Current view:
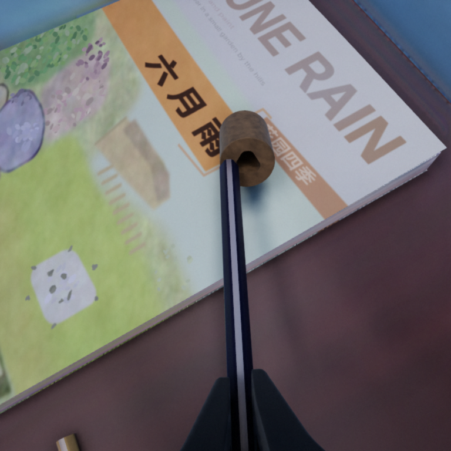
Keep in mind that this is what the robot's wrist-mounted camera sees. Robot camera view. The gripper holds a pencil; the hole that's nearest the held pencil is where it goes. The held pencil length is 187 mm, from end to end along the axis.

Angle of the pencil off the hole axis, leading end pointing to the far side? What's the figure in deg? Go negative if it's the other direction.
-19
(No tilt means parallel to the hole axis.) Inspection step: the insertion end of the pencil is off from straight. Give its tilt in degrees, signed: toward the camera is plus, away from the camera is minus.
19°
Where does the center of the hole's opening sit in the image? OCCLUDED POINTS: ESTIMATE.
[247, 163]
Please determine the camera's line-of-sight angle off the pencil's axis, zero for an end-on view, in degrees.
47
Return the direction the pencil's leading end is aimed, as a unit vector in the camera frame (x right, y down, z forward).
[-0.04, -0.82, 0.57]
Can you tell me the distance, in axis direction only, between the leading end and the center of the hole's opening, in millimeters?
1
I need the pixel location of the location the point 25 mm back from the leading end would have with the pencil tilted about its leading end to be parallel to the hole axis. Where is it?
[230, 202]
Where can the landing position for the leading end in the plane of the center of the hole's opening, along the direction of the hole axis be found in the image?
[228, 164]
